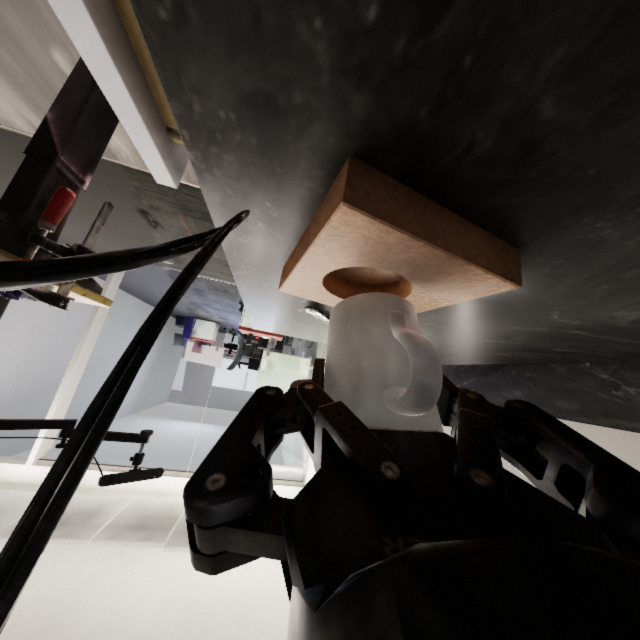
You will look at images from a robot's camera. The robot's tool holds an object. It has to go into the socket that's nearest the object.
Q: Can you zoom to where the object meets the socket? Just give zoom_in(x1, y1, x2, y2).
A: zoom_in(270, 200, 530, 460)
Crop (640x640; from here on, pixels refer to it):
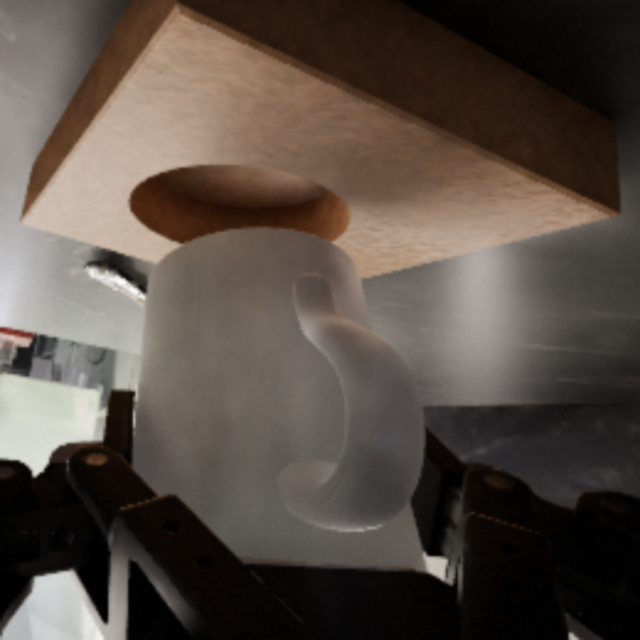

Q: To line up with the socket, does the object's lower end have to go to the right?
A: No

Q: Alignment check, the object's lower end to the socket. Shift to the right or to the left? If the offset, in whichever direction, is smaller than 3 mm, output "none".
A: Left

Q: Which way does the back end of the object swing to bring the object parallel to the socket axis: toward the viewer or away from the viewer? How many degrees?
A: Away, 14 degrees

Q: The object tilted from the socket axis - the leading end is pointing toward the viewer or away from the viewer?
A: Away

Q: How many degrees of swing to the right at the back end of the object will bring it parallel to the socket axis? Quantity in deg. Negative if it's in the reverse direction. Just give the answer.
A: -8

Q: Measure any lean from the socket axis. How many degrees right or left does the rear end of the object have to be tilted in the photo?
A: 8° left.

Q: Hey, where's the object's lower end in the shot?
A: (248, 283)

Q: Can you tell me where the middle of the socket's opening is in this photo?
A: (234, 217)

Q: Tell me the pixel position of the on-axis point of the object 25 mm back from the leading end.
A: (252, 356)

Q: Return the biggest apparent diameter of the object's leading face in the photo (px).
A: 208 px

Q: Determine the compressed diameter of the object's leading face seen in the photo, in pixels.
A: 102 px

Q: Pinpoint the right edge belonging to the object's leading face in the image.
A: (353, 283)

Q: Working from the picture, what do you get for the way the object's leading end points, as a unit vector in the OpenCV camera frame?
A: [0.06, -0.87, 0.48]

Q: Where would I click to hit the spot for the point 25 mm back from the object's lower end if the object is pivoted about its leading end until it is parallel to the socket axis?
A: (239, 361)

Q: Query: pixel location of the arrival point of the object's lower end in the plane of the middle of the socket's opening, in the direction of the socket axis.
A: (256, 219)

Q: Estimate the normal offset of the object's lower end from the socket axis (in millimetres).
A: 7 mm
